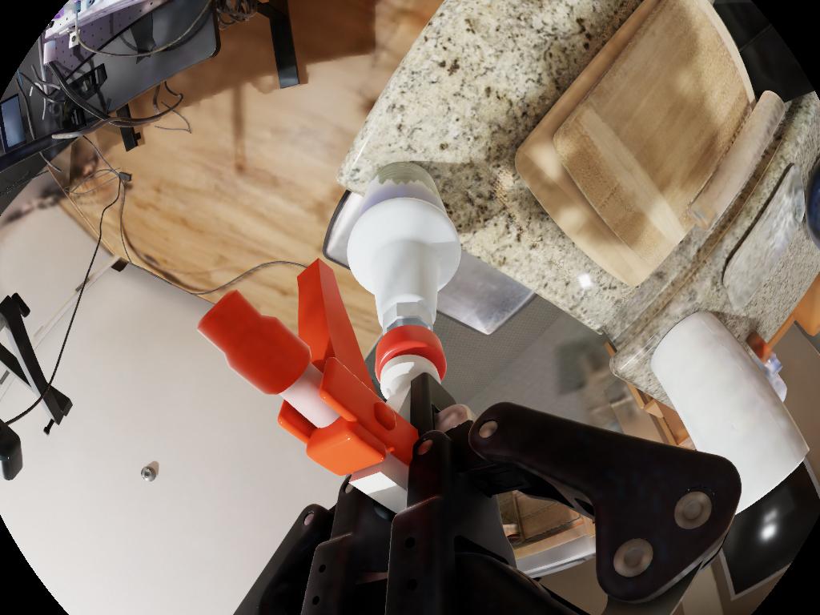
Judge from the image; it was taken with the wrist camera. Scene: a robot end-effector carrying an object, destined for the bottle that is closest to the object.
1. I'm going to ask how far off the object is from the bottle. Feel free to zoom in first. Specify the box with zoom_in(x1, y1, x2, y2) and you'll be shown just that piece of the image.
zoom_in(360, 280, 490, 410)
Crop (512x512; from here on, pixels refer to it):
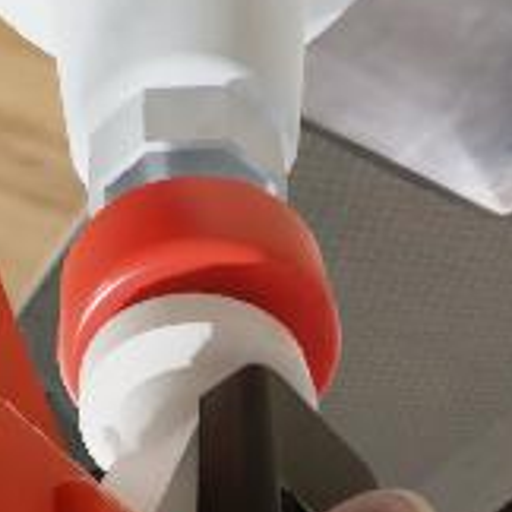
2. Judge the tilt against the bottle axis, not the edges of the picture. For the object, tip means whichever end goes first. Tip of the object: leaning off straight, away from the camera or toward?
Away
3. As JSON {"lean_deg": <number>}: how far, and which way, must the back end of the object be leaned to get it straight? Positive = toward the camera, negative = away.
{"lean_deg": -11}
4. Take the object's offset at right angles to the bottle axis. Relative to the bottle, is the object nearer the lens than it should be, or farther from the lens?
Farther
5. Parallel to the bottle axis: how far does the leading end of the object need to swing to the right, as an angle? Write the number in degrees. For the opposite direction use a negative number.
2
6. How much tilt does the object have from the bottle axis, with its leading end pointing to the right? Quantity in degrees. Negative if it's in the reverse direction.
-2
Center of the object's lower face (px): x=193, y=290
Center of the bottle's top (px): x=188, y=216
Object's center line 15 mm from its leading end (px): x=202, y=363
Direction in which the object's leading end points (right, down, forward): [-0.07, -0.44, 0.90]
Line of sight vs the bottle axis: 43°
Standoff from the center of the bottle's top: 11.7 mm
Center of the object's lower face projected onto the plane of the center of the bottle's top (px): x=190, y=226
